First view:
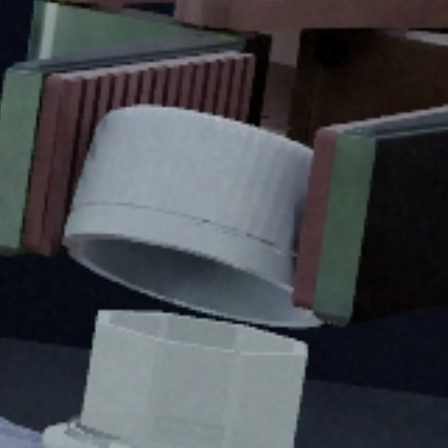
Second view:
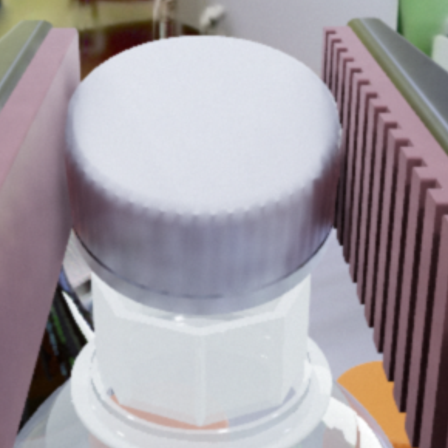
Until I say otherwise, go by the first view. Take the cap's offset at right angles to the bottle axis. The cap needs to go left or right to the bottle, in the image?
Right

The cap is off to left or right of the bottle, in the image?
Left

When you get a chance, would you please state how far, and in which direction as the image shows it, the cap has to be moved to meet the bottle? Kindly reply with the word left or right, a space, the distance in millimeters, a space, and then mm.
right 2 mm

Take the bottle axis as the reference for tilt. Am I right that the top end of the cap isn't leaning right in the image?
No

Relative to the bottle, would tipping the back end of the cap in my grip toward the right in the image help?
No

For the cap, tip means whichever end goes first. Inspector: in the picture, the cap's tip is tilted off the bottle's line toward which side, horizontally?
Left

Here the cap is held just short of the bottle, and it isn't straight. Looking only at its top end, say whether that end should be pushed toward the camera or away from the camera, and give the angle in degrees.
Toward the camera, 19°

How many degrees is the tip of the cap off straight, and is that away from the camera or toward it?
19°, toward the camera

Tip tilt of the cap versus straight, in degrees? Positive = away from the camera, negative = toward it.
-19°

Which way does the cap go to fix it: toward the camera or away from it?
Away from the camera, 4 mm.

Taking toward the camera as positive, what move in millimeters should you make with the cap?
-4 mm
